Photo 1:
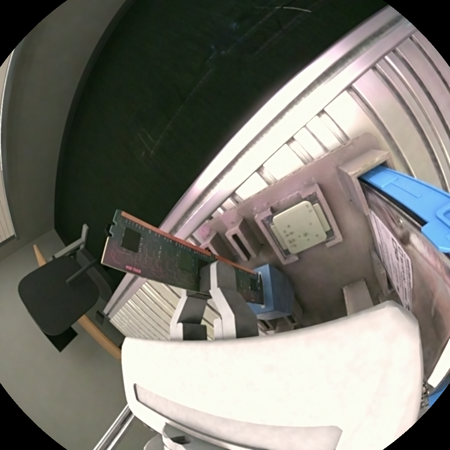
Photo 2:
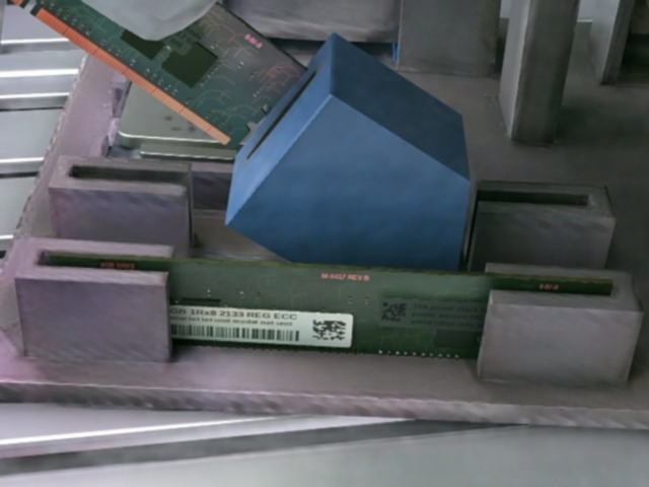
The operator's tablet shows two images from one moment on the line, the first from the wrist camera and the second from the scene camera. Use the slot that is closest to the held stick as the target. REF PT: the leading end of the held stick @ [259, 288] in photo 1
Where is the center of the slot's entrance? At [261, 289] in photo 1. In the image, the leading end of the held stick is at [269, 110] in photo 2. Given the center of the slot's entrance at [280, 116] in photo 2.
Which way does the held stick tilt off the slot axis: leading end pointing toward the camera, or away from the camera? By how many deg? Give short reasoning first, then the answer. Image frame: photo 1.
If it were straight, the held stick would be seen about 35° from end-on
It's seen about 32° from end-on
Its back end leans 35 - 32 = 3° toward the camera, so its leading end points away from the camera
=> Away, 3 degrees
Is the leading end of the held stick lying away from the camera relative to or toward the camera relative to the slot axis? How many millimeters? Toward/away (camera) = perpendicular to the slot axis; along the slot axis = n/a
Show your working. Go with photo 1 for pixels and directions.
Photo 1: leading end at [259, 288], slot at [261, 289]
Photo 2: leading end at [269, 110], slot at [280, 116]
Let g be the gap along the axis, d the offset away from photo 1's camera, and s the offset downward in photo 1
s ≈ 0.0 mm
In photo 1 it looks 1.9 mm out along the axis: 0.56 g + 0.83 d = 1.9
In photo 2 it looks 3.2 mm out along the axis: 0.97 g - 0.11 d - 0.22 s = 3.2
Solving: g = 3.3 mm, d = 0.1 mm
=> Away, 0.1 mm
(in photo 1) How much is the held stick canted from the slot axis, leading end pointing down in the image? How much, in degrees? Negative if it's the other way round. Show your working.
Leading end at [259, 288]
50 mm back along its center line: [223, 277]
If it were straight, that would be at [223, 272]
The difference has a component of 4.6 px down in the image
At about 1.37 px/mm, that's 4.6 / 1.37 = 3.4 mm
Its back end leans asin(3.4 / 50) = 4° that way, so its leading end points up in the image
=> -4
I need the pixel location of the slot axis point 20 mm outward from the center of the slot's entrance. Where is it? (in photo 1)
[249, 284]
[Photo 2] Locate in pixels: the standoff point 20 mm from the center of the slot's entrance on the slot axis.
[213, 75]
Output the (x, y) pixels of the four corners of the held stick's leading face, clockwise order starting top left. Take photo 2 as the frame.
[307, 68], [307, 70], [232, 150], [233, 148]
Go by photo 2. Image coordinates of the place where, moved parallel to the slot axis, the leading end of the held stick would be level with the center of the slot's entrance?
[280, 117]
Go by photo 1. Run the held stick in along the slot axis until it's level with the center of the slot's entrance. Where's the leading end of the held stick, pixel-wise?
[261, 289]
